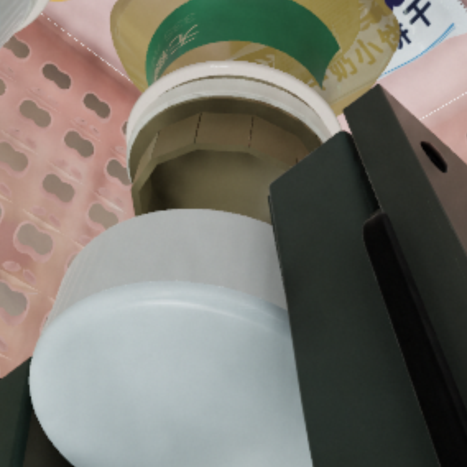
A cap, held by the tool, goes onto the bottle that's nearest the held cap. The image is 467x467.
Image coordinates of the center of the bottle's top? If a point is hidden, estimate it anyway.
[224, 214]
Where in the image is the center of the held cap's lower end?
[207, 332]
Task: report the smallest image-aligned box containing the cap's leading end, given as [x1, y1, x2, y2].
[60, 207, 365, 433]
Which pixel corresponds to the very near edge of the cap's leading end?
[225, 209]
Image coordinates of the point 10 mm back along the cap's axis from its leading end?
[195, 401]
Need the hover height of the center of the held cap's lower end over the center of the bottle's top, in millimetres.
28 mm
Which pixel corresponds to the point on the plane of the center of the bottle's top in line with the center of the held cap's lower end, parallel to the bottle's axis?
[229, 176]
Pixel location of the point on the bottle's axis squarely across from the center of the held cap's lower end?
[203, 369]
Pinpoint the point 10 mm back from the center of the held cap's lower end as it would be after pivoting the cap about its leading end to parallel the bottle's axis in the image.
[196, 412]
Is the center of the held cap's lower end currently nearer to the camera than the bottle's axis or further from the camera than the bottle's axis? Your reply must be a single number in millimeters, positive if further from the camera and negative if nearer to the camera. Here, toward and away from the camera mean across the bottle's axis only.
-9
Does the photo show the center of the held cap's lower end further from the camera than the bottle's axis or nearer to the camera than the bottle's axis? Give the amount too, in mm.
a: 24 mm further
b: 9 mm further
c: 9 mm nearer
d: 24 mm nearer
c
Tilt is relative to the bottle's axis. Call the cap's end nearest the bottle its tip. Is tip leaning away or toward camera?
away
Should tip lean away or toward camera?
toward
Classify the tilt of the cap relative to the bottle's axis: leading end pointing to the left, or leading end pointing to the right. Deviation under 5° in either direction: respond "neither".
neither
